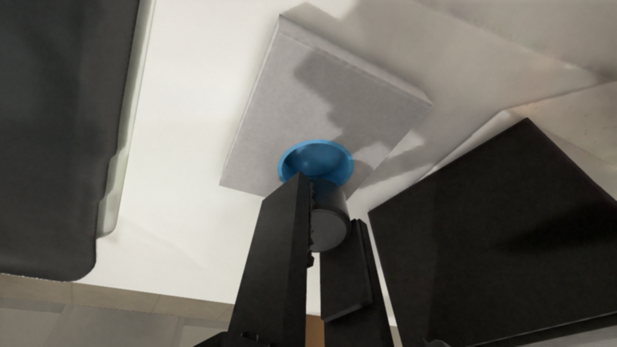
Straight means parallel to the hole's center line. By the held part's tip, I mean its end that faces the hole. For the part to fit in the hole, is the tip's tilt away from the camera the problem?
Yes
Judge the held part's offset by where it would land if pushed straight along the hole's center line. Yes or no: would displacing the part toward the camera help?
Yes
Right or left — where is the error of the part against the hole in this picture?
Left
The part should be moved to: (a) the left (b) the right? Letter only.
b
